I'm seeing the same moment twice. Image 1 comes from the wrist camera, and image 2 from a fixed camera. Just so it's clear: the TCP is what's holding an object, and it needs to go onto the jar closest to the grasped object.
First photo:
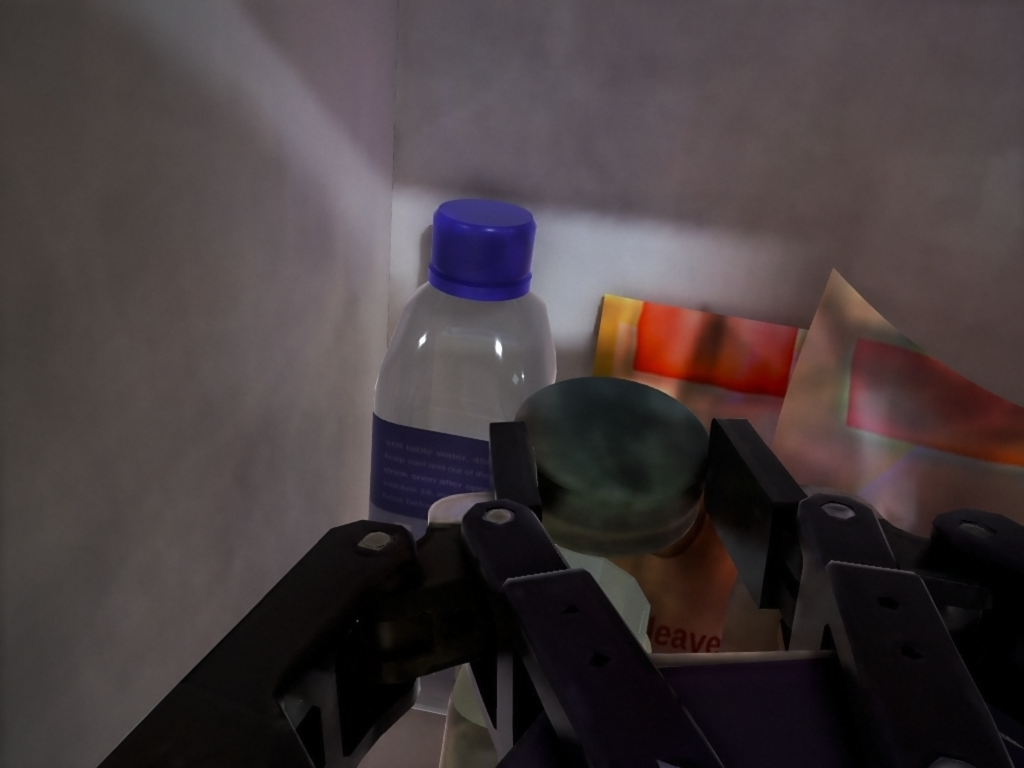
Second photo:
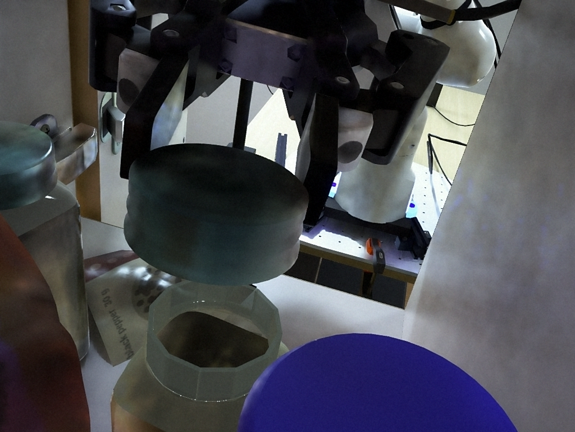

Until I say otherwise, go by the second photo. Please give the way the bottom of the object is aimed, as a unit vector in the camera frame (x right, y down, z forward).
[-0.20, 0.87, 0.44]
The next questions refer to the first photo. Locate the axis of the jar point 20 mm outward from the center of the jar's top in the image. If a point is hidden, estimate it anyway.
(582, 533)
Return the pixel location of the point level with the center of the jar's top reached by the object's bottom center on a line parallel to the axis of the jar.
(581, 592)
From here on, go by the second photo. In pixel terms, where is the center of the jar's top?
(216, 319)
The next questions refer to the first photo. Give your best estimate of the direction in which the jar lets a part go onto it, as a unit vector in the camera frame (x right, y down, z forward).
[-0.10, 0.88, 0.46]
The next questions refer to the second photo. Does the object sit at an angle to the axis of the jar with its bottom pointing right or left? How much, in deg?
left, 3°
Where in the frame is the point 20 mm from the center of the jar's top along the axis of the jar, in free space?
(223, 266)
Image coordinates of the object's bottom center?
(214, 234)
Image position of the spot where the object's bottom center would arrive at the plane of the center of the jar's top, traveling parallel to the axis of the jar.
(203, 324)
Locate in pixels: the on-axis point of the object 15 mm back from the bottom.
(223, 181)
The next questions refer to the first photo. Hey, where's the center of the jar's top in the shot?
(570, 599)
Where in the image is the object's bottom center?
(601, 485)
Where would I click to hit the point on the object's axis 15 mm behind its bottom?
(610, 433)
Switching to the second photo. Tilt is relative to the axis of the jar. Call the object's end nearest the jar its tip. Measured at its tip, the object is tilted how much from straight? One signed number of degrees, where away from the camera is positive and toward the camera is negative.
-6°
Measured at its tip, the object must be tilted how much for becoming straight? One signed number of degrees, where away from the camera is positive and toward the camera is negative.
+6°
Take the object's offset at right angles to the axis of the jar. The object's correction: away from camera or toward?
Away from the camera.
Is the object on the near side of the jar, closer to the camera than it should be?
Yes
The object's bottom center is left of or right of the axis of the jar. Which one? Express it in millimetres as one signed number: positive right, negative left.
-3.4
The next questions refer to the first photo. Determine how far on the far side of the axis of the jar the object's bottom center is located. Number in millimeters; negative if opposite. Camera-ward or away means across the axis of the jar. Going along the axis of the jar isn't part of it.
3.4
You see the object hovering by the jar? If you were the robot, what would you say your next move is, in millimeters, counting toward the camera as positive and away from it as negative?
+3.4 mm
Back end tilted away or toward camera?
toward
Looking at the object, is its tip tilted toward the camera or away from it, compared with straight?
away
